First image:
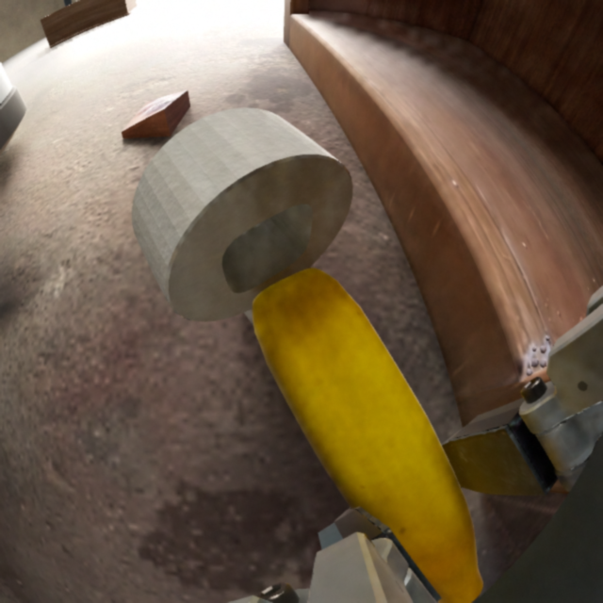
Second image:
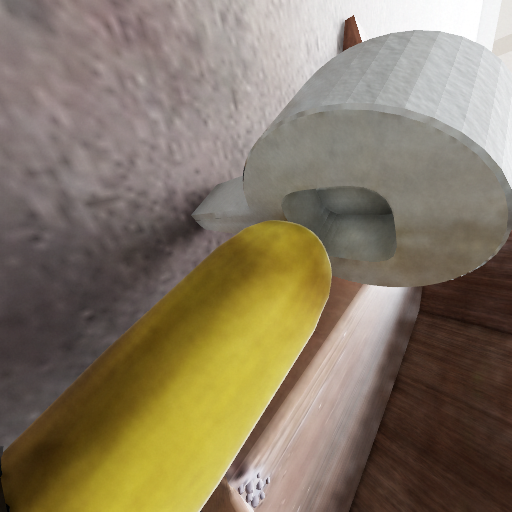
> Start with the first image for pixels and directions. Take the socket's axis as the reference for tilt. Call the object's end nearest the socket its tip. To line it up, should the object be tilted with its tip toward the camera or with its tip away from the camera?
Tilt it 4° with its tip away from the camera.
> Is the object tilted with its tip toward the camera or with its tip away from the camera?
It's tilted 4° with its tip toward the camera.
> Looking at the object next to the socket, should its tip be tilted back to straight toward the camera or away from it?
Its tip should be tilted back away from the camera.
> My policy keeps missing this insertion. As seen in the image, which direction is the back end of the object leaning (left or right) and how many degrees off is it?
Left, 9 degrees
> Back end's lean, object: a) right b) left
b
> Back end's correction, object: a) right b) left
a
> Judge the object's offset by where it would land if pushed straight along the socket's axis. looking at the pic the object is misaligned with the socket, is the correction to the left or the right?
to the right
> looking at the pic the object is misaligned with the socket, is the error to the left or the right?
to the left
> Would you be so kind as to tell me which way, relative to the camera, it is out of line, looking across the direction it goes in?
Away from the camera
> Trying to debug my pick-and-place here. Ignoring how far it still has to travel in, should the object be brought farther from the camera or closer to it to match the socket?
Closer
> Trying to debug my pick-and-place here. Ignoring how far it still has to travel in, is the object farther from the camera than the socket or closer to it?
Farther
